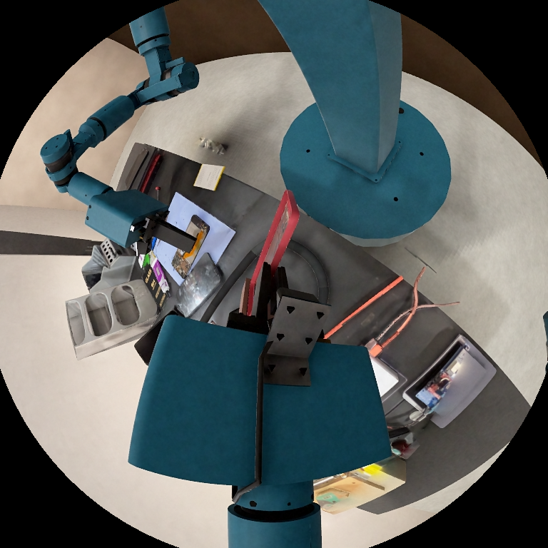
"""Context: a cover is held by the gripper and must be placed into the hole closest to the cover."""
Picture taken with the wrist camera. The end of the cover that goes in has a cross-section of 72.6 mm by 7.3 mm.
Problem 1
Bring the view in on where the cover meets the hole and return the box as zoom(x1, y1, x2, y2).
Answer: zoom(170, 170, 360, 360)
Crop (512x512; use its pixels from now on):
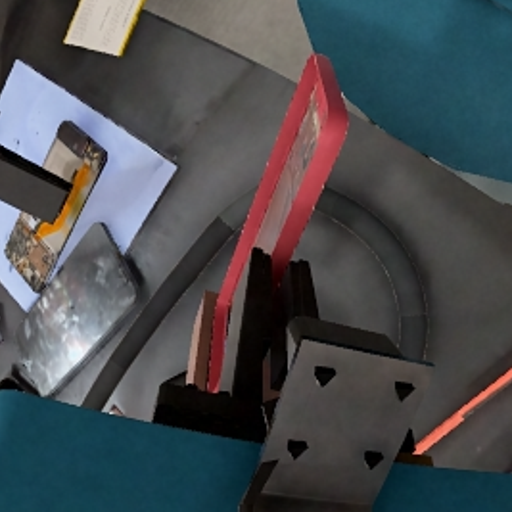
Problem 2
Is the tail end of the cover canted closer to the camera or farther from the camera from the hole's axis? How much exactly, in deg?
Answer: Farther, 1°
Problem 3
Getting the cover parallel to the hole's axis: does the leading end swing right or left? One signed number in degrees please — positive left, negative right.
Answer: -1
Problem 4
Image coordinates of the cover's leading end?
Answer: (217, 356)
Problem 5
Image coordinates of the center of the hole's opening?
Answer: (217, 376)
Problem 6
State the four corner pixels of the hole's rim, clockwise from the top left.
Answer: (213, 322), (230, 326), (221, 440), (201, 437)
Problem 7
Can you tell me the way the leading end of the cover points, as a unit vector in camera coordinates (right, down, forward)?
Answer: [-0.33, 0.72, 0.61]
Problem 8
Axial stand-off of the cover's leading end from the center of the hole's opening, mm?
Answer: 10.4 mm
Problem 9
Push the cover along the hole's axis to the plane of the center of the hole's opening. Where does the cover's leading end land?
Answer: (212, 368)
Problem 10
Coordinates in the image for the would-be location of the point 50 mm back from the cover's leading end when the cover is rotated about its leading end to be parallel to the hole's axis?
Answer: (243, 287)
